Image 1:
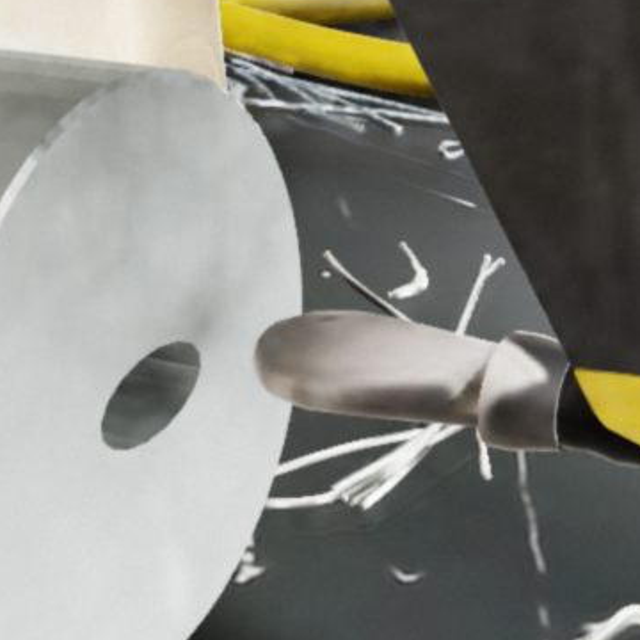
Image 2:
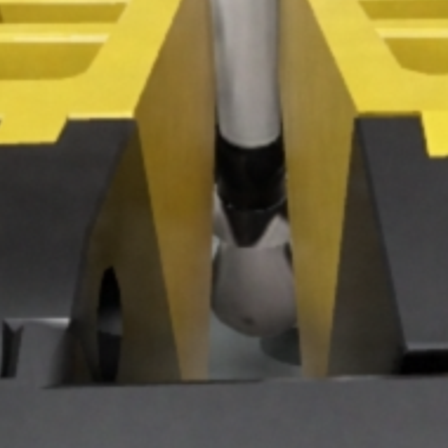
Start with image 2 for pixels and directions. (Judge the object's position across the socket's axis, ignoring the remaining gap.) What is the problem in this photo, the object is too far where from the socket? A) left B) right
A

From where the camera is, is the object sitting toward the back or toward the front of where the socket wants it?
front

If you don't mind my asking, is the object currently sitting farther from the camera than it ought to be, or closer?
closer
